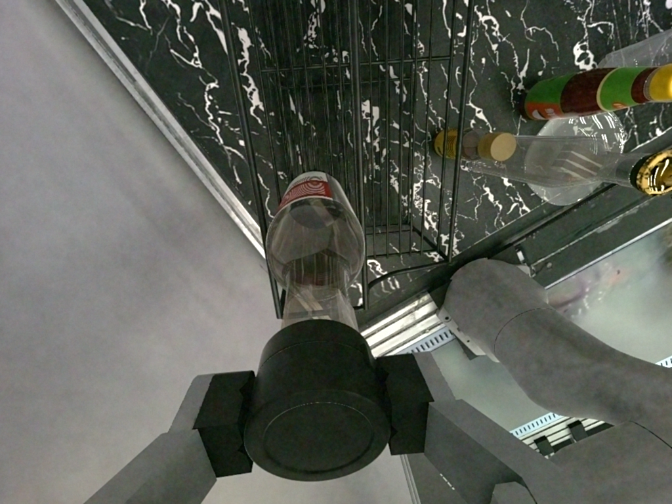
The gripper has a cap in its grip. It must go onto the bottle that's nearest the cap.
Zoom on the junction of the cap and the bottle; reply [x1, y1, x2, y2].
[170, 210, 440, 480]
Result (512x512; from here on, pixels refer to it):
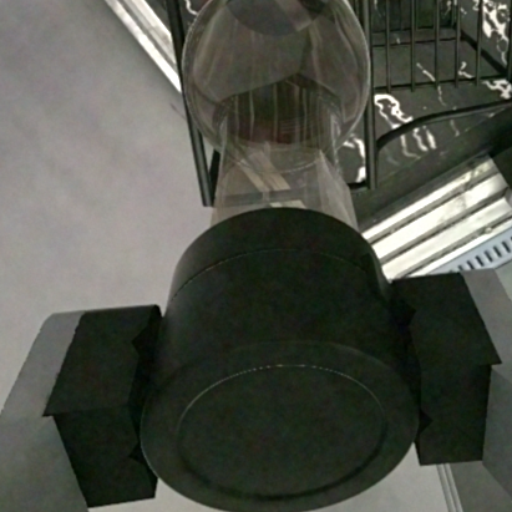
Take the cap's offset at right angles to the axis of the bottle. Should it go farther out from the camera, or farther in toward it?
Farther out from the camera, 4.5 mm.
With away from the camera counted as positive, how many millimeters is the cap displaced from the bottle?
-4.5 mm
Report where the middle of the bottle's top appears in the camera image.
(281, 265)
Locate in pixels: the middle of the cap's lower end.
(278, 289)
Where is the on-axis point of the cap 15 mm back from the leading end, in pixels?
(281, 376)
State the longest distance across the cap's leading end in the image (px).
212
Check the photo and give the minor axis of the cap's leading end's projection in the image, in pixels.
156
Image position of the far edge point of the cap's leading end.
(280, 362)
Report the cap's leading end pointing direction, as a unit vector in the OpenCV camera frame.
[-0.08, -0.42, 0.90]
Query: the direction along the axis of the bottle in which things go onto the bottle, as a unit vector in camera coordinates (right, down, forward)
[-0.07, -0.38, 0.92]
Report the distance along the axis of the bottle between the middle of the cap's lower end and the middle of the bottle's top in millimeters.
10.8 mm
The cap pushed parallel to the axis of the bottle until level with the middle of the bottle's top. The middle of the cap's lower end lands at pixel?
(278, 244)
